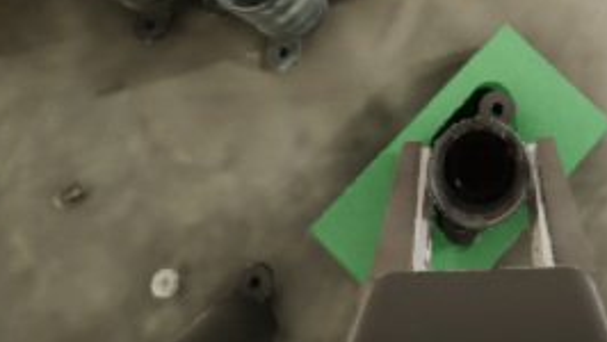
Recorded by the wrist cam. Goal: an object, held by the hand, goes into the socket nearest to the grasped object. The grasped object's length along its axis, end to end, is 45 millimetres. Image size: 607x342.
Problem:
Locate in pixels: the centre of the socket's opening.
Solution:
[474, 164]

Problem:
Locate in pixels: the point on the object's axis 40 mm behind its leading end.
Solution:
[479, 171]

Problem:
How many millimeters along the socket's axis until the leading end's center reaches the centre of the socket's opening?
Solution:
Hard to tell when looking along the axis: about 0 to 11 mm. A look from the side would settle it.

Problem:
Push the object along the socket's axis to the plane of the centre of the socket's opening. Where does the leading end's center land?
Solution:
[479, 164]

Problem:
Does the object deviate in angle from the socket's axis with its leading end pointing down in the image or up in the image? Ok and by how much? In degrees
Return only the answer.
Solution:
Down, 2°

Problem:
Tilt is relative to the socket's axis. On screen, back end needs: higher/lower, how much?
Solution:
Lower, 2°

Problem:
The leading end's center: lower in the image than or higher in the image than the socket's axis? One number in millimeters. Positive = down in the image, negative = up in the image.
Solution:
+0.1

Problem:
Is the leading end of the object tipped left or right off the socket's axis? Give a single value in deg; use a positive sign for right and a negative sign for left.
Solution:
+3

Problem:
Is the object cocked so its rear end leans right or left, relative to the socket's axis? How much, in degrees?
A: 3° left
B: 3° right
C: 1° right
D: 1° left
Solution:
A
